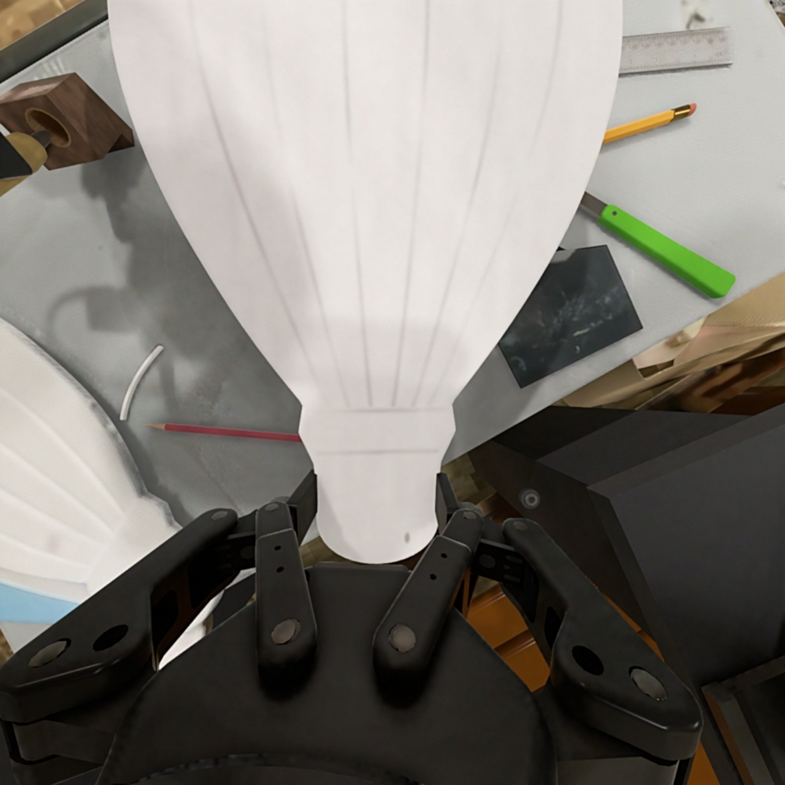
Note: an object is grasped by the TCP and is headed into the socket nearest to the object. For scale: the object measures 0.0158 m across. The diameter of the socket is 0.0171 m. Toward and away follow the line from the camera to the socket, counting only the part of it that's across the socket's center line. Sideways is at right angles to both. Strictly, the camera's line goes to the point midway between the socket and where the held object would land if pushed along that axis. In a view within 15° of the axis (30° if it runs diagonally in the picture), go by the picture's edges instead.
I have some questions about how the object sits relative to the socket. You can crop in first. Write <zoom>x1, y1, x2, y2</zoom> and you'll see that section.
<zoom>0, 90, 100, 190</zoom>
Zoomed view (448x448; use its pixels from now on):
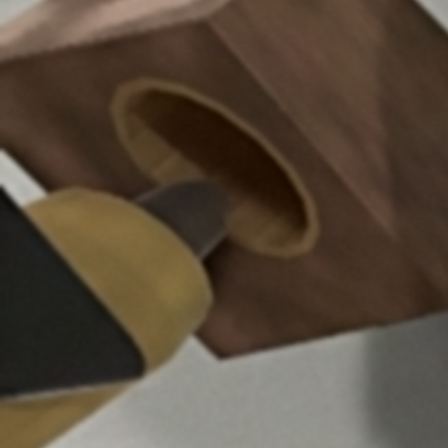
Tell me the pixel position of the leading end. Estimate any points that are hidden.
(215, 195)
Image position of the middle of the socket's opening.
(219, 171)
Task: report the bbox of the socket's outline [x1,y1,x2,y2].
[121, 87, 309, 248]
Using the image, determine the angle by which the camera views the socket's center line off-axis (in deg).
34
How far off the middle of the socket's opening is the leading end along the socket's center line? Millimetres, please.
1.2 mm
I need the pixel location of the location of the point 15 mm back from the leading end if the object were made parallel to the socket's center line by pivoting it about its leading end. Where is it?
(171, 236)
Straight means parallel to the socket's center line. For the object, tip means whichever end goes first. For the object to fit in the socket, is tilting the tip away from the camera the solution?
Yes
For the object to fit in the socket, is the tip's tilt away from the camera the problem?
No
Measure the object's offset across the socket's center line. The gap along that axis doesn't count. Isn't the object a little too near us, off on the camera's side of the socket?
No
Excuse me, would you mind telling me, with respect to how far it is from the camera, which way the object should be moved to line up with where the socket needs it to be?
Nearer the camera
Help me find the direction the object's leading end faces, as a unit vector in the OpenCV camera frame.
[-0.07, -0.88, 0.47]
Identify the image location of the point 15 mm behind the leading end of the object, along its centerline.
(156, 238)
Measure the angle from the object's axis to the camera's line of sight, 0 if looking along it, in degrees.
42
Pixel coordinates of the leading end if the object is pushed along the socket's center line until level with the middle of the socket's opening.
(218, 192)
